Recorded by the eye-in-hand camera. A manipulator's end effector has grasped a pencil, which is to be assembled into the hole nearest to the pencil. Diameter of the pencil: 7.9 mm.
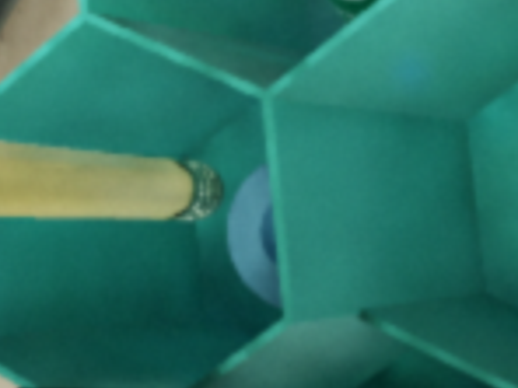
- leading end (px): [196, 190]
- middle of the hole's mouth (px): [299, 232]
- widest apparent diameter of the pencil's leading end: 60 px
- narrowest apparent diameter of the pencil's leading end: 58 px
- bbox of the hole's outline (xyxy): [260, 190, 339, 274]
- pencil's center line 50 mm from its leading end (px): [72, 183]
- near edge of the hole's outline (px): [340, 232]
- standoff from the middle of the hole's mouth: 49.2 mm
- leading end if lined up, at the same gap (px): [161, 236]
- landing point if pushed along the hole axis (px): [330, 192]
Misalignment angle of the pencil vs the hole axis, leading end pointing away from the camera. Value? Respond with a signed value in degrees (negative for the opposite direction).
9
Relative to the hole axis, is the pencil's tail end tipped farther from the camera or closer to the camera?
closer
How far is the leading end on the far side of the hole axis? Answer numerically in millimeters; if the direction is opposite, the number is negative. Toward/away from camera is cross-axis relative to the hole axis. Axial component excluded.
-5.2
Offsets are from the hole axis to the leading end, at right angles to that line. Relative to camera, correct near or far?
Far
